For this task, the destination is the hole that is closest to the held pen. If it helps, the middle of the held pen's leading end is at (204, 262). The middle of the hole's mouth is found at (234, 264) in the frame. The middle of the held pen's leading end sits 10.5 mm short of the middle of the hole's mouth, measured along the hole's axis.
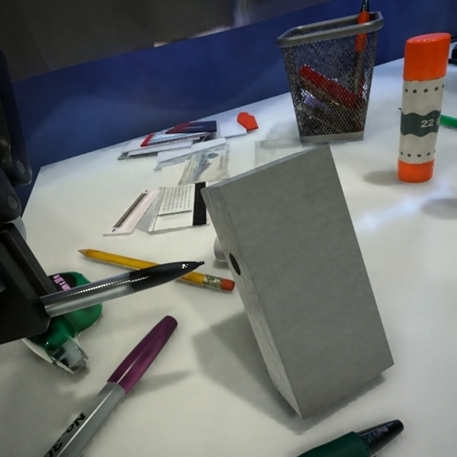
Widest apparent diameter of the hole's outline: 25 px
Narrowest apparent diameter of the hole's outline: 6 px
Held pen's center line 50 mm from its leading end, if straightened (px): (76, 319)
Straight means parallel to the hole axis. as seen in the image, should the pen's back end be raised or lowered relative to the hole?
it should be lowered.
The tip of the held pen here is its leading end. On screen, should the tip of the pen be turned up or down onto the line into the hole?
up
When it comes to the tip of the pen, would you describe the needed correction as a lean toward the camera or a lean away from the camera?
Away
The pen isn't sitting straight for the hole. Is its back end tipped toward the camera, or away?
Away
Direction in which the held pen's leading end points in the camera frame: [0.96, -0.26, 0.04]
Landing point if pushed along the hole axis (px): (228, 251)
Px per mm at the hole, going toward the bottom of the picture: 2.5
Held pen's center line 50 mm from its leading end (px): (79, 297)
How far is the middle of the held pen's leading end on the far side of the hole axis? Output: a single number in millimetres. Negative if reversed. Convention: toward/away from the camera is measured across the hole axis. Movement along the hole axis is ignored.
1
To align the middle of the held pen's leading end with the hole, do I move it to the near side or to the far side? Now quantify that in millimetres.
Near side, 1 mm
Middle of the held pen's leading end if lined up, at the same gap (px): (210, 275)
